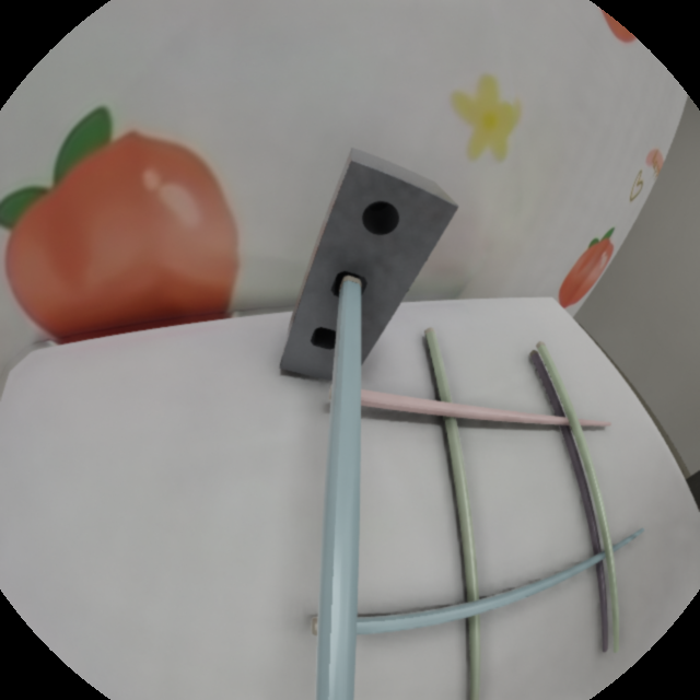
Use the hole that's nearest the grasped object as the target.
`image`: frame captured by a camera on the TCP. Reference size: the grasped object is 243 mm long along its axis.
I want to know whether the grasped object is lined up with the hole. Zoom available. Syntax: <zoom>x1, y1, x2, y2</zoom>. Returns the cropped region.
<zoom>290, 210, 410, 330</zoom>
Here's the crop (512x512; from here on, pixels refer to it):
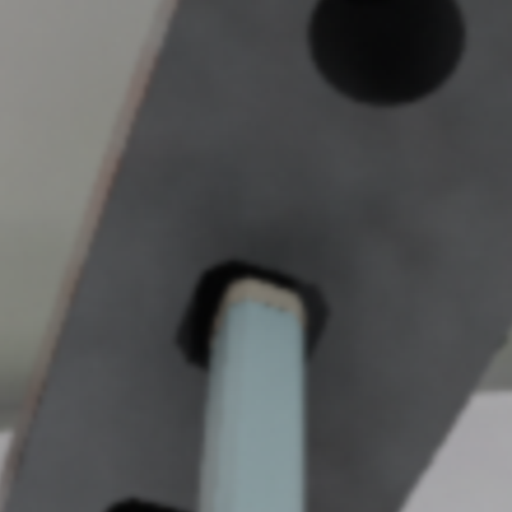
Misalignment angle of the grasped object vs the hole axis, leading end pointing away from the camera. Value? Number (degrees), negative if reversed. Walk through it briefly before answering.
If it were straight, the grasped object would be seen about 33° from end-on
It's seen about 31° from end-on
Its tail end leans 33 - 31 = 2° towards the camera, so its leading end points away from the camera
Answer: 2
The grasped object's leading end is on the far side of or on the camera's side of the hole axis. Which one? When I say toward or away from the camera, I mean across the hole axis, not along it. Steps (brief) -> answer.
Leading end at (258, 311), hole at (251, 326)
Gap along the axis ≈ 4.8 mm
Pushed straight in, it lands at (259, 282)
Its miss has a component of 43.4 px towards the camera
Scale that way ≈ 9.08 px/mm
Offset = 43.4 / 9.08 = 4.8 mm
Answer: camera's side
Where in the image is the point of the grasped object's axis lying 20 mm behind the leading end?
(252, 448)
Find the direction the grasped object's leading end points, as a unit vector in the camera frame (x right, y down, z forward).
[0.02, -0.69, 0.72]
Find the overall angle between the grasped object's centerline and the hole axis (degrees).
3°
